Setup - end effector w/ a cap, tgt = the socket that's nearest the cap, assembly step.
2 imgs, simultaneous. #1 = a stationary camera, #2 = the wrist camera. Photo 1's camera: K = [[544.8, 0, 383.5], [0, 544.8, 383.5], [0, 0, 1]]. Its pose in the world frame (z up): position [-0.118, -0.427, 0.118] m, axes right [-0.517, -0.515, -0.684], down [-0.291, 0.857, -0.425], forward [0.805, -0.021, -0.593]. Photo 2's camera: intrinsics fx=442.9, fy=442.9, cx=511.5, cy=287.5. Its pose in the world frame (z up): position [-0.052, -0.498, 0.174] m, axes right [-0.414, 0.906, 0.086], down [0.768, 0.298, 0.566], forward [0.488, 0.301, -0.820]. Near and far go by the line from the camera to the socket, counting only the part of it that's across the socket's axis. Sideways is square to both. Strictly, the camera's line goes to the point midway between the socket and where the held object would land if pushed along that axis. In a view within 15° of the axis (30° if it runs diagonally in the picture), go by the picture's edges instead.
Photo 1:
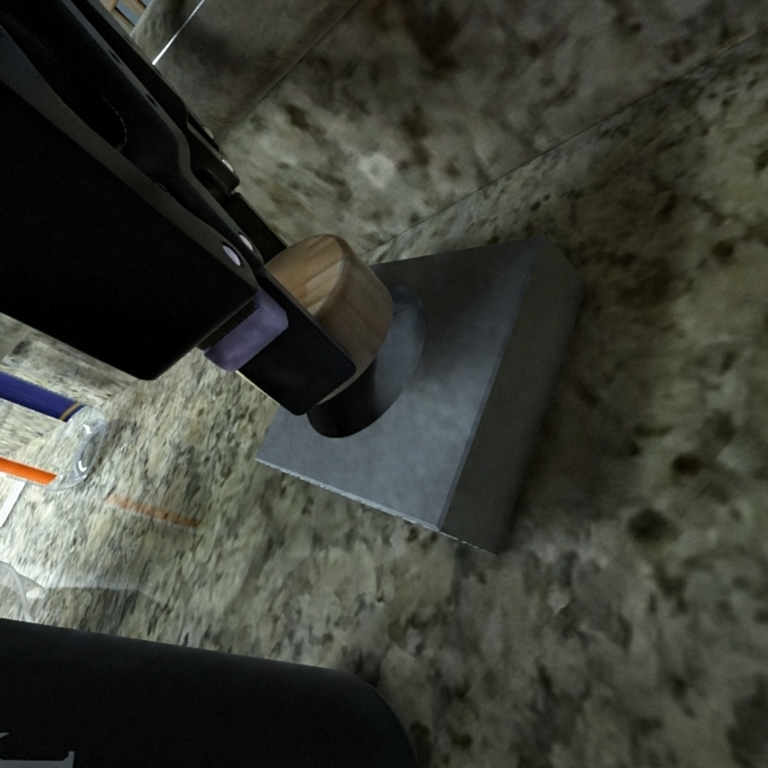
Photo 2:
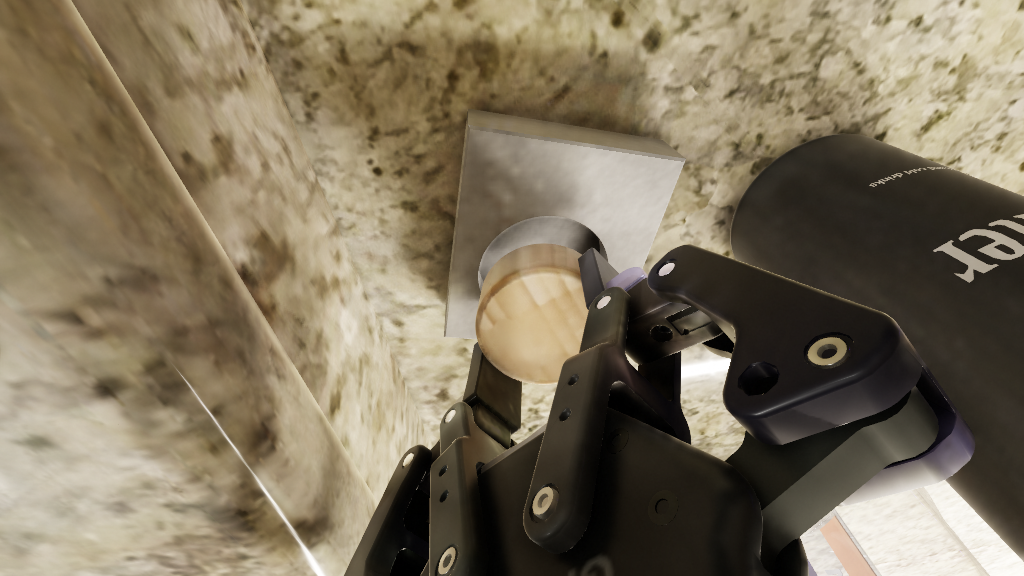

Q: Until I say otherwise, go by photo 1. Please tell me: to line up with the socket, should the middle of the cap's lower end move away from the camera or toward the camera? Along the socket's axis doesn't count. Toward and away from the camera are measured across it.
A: toward
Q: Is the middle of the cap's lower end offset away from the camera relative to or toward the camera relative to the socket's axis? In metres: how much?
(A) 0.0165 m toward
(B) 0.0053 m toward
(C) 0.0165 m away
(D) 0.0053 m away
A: D
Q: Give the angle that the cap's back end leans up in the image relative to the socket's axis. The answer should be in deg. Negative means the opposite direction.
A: 9
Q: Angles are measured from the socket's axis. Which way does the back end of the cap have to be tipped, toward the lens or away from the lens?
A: Away from the lens
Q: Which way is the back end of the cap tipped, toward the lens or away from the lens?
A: Toward the lens
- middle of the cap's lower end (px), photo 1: (328, 342)
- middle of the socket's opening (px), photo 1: (360, 359)
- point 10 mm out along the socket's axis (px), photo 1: (337, 344)
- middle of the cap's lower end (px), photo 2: (542, 300)
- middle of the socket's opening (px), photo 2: (543, 275)
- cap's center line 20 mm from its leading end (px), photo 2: (544, 327)
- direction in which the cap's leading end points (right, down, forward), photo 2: [0.04, -0.47, 0.88]
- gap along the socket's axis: 0.0099 m
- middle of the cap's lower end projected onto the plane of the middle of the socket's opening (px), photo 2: (539, 286)
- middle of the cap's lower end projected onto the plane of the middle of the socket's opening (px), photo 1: (351, 356)
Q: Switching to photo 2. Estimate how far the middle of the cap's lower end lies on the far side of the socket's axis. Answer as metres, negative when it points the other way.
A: 0.0046
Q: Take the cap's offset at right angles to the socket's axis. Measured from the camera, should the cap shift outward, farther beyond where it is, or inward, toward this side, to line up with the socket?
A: Inward
